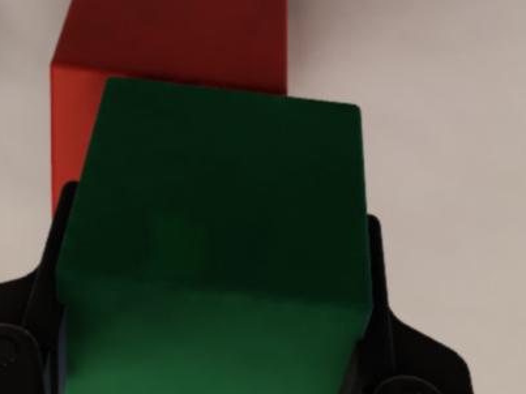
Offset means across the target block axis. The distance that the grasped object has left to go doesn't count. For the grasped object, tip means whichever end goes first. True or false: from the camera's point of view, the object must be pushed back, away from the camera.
True

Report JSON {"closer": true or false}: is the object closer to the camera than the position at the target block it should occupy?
{"closer": true}

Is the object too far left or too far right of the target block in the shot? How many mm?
Right, 13.7 mm
